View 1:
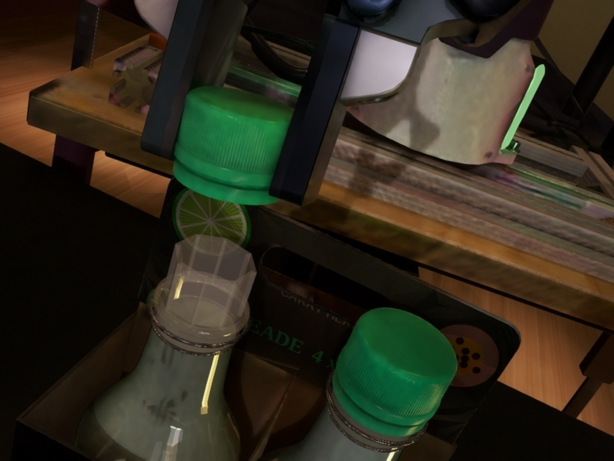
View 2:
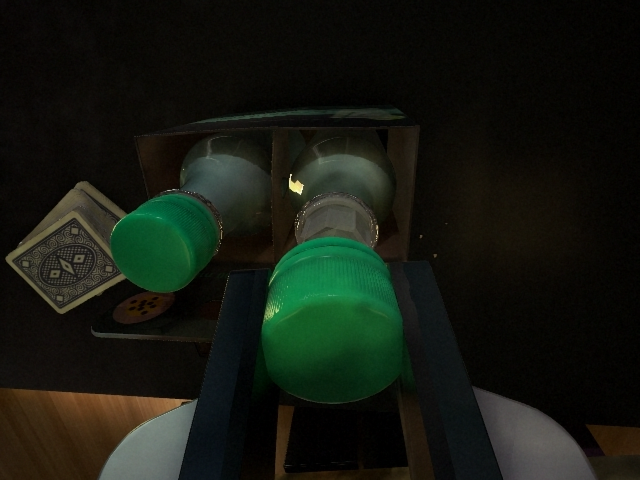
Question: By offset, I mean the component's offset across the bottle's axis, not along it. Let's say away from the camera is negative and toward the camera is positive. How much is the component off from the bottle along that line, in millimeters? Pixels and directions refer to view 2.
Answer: +4.3 mm

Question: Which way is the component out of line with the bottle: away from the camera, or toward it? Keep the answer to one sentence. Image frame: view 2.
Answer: It is out of line toward the camera.

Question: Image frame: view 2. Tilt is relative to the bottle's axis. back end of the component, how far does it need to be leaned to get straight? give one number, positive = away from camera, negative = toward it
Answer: -4°

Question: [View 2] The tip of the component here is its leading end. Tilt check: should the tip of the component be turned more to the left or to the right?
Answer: right

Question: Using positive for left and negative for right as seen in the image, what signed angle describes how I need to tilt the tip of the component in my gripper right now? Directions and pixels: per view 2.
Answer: -6°
